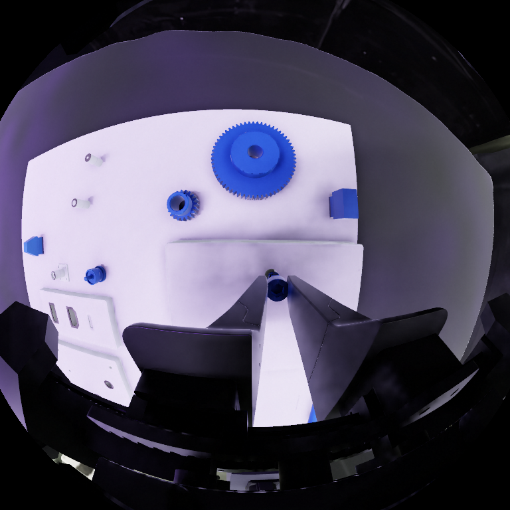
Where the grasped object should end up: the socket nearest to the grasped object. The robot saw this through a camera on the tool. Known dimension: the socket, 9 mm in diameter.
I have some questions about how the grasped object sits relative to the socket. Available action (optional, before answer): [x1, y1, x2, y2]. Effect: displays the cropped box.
[230, 220, 330, 320]
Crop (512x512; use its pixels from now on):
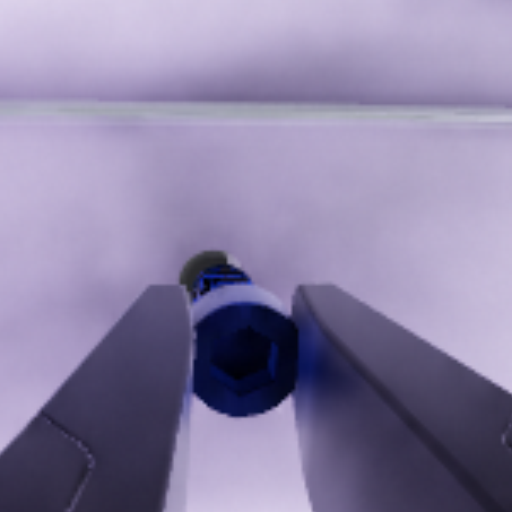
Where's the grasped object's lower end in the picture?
(222, 293)
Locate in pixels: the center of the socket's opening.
(212, 283)
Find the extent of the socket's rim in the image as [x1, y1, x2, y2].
[179, 250, 244, 315]
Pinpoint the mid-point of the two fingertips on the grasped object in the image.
(224, 329)
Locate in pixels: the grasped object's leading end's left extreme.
(190, 293)
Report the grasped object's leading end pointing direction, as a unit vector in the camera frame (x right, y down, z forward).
[0.02, -0.14, 0.99]
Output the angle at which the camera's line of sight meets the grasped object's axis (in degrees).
15°
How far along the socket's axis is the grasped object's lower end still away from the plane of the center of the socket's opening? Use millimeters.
5.8 mm
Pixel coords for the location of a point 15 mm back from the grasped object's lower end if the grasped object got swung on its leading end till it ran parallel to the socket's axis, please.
(244, 322)
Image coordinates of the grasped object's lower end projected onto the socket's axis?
(219, 292)
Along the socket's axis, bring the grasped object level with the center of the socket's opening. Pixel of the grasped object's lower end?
(215, 284)
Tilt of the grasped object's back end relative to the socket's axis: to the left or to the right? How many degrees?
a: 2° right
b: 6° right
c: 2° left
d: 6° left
d
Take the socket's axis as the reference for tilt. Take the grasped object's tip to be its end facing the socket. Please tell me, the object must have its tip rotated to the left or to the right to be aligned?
To the left.
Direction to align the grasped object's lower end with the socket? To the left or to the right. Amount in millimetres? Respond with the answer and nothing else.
Left, 0.4 mm
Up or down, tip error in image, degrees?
Up 2°
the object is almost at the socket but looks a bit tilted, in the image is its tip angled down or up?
its tip is angled up.
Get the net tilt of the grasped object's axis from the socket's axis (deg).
6°
